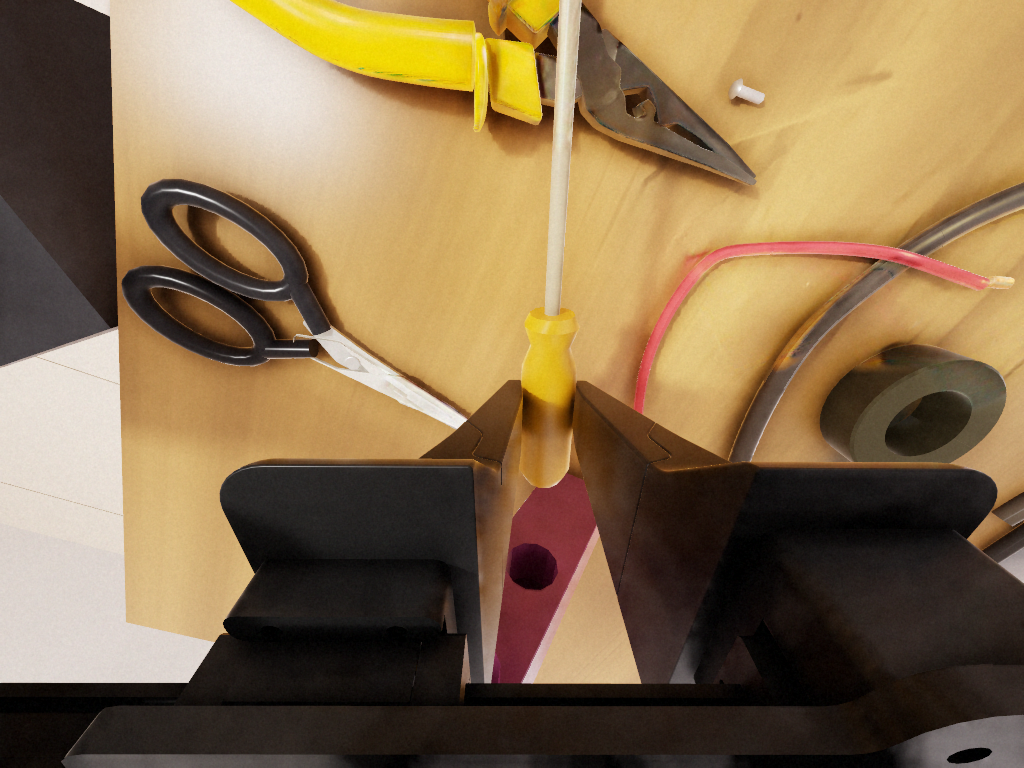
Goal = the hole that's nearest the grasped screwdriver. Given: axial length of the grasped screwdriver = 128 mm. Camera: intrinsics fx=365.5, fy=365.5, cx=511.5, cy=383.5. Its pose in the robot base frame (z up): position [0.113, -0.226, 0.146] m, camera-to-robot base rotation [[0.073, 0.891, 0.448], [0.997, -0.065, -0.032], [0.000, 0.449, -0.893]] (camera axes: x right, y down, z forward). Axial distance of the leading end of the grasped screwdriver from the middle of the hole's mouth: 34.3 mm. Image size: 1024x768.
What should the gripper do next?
Swing the grasped screwdriver's tail end 4° to the right and 4° further from the camera, pivoting on its leading end. Move the grasped screwdriver 1.2 mm to the right and 7.7 mm nearer to the camera. Then push it straight in.
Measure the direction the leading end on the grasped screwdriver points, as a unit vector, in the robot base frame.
[1.00, -0.08, -0.05]
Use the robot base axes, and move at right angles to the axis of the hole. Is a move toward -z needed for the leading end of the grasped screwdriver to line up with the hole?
No
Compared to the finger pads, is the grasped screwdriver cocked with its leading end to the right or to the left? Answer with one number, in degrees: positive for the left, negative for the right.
0
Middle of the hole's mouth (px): [531, 565]
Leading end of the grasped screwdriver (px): [542, 477]
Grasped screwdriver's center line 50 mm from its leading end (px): [550, 341]
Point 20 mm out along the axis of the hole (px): [538, 525]
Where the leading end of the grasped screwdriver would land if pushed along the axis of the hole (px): [531, 546]
